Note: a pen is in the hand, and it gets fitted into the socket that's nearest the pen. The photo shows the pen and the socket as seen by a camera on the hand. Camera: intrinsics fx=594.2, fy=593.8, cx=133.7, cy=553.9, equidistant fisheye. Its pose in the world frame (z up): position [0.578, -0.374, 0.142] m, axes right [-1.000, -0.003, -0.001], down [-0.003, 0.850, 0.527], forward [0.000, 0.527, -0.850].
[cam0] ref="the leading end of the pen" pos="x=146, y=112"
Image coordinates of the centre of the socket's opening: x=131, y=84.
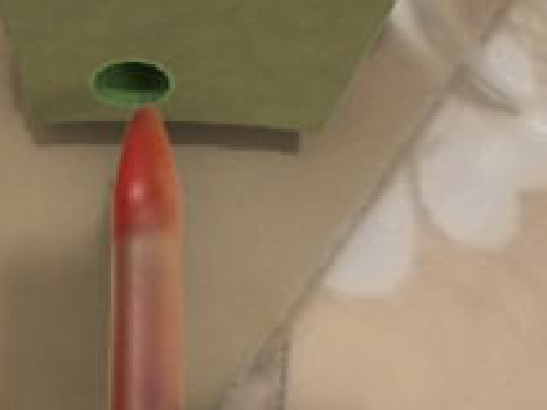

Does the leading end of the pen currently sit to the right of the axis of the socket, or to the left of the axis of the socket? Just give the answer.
Right
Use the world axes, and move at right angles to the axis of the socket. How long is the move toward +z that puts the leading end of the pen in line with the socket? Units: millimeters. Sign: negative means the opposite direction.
-1.6
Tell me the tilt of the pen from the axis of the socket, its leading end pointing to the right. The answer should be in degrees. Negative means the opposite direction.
0
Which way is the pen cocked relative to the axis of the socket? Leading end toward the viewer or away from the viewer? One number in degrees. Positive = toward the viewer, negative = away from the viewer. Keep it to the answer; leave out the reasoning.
-8
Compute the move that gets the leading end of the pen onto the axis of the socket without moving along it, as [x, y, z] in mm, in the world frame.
[2.4, 0.8, -1.6]
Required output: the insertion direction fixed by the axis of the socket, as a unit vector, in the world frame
[0.00, -0.90, -0.43]
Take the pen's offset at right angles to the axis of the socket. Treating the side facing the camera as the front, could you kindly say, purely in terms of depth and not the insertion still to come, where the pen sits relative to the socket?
In front of it
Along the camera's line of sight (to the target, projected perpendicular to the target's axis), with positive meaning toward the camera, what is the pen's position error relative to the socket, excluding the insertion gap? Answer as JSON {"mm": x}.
{"mm": 1.7}
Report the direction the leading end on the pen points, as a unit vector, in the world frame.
[0.00, -0.84, -0.55]
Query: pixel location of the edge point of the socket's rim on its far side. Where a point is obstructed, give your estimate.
x=132, y=105
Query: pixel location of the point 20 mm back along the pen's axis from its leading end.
x=146, y=202
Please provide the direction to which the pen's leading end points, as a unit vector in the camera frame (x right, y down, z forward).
[0.01, -1.00, 0.02]
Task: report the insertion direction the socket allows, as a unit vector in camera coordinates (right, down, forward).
[0.00, -0.99, -0.11]
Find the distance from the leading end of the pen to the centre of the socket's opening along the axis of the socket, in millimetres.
8.0
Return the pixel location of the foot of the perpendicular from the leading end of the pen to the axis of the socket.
x=131, y=118
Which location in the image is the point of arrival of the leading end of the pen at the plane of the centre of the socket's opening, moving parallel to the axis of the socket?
x=145, y=78
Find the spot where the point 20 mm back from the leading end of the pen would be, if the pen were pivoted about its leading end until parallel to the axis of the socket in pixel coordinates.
x=146, y=211
